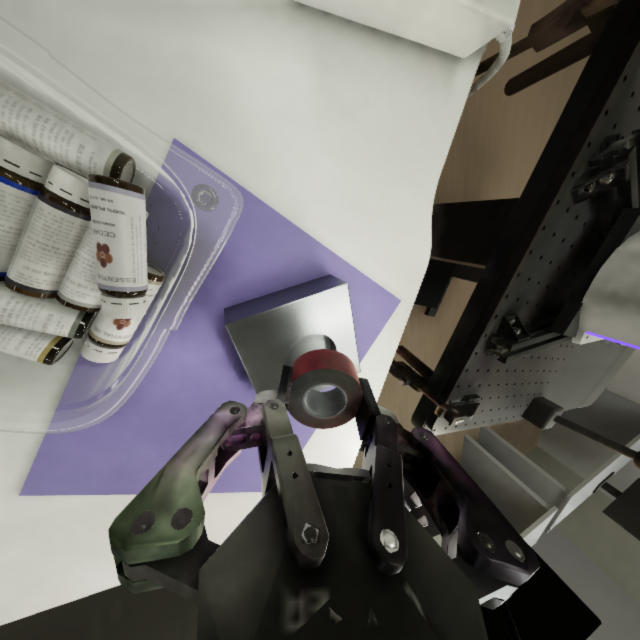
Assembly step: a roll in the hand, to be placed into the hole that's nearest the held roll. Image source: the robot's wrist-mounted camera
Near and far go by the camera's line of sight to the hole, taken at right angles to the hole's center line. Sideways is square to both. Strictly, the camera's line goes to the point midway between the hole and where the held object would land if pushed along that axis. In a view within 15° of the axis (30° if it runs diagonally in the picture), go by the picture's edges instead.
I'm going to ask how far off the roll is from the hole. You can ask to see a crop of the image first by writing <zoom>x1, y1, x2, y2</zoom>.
<zoom>250, 290, 390, 430</zoom>
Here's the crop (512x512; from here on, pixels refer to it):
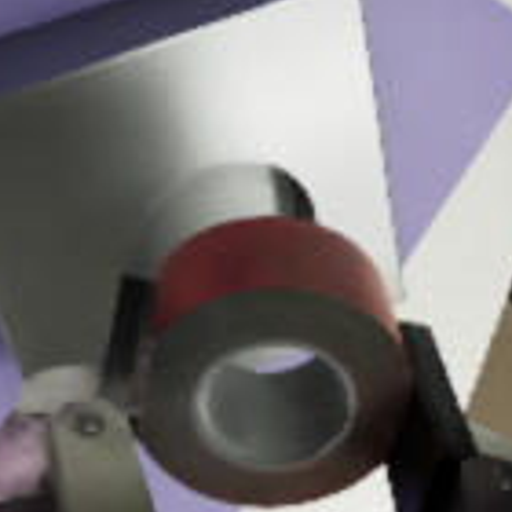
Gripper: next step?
Swing the roll's back end 18 degrees to the right and 9 degrees further from the camera, pivoting on its leading end. Move the roll 1.2 mm to the right and 12.8 mm further from the camera. Then push it straight in.
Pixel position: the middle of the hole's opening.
(226, 251)
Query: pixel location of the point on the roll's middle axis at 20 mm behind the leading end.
(271, 389)
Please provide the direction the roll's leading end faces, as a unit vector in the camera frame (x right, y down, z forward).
[-0.04, -0.40, 0.92]
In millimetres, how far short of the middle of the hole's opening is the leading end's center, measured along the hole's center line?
43.0 mm
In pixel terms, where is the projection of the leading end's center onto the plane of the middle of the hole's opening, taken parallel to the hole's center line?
(200, 220)
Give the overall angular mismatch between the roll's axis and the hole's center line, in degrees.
20 degrees
